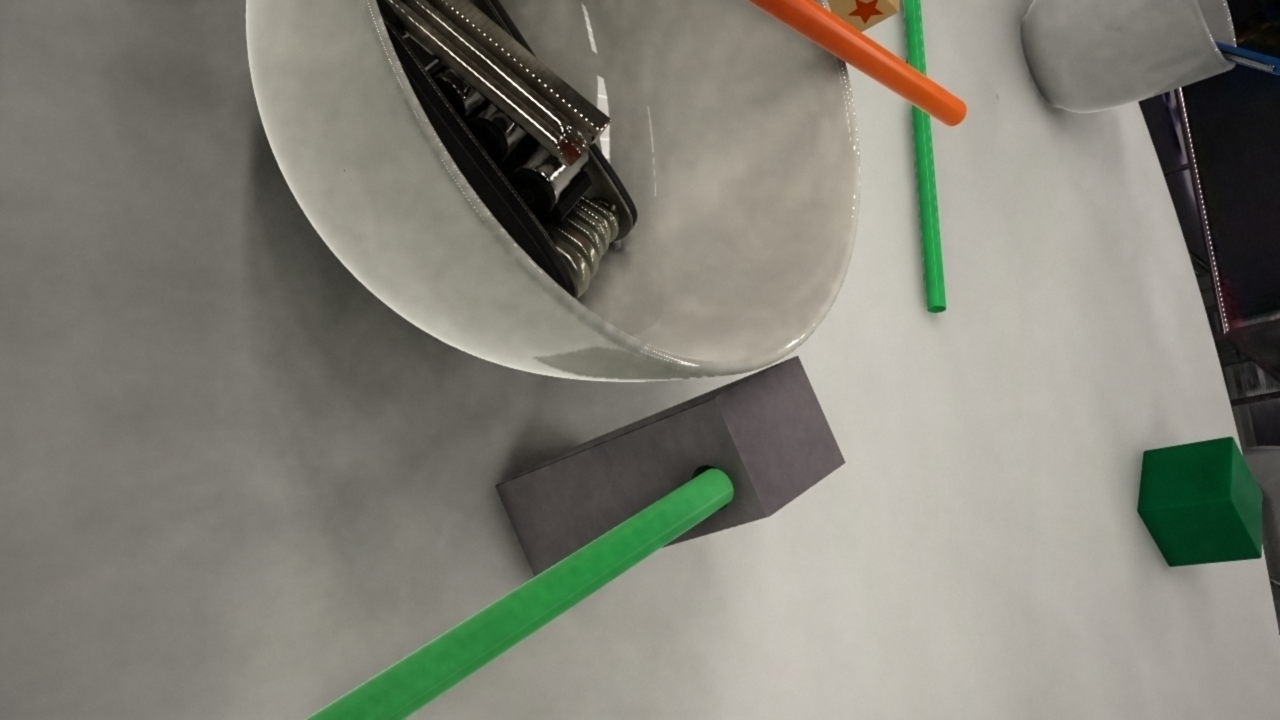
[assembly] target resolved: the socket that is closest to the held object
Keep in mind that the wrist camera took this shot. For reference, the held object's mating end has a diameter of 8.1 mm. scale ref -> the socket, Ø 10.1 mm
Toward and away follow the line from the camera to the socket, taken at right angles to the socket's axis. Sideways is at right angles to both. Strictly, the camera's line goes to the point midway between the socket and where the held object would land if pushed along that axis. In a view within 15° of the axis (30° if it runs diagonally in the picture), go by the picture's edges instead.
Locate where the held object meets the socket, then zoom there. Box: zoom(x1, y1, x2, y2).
zoom(650, 410, 790, 550)
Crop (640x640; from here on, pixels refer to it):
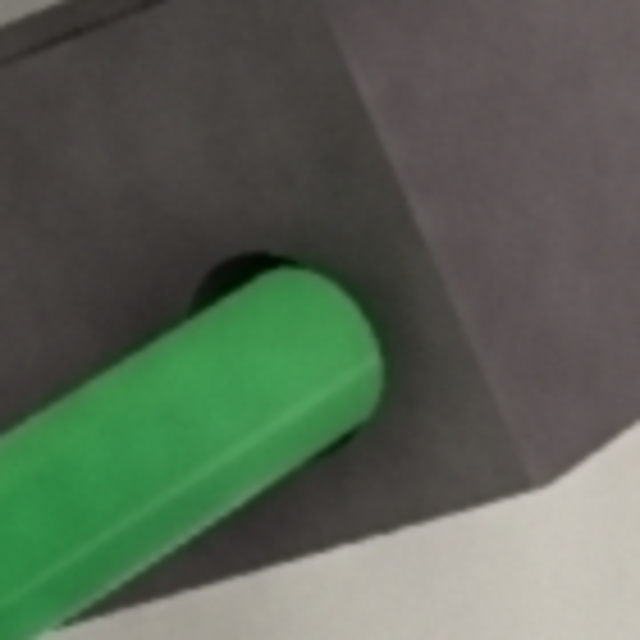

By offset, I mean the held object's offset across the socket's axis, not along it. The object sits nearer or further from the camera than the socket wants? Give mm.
Nearer, 2 mm.

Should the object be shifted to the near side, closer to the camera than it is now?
No

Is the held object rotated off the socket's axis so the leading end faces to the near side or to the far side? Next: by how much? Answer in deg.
Near side, 6°

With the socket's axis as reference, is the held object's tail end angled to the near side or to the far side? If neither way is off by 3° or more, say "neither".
Far side
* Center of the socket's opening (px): [277, 356]
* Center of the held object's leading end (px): [311, 349]
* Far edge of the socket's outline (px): [207, 400]
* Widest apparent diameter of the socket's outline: 222 px
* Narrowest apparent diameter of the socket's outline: 167 px
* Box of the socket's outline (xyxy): [187, 252, 370, 460]
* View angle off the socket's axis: 40°

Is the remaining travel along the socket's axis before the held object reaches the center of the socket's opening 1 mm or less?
Yes
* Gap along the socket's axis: 1 mm
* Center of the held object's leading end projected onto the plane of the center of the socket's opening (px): [318, 344]
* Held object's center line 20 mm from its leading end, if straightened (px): [57, 507]
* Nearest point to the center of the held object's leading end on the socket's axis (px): [270, 361]
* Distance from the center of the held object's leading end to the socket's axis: 3 mm
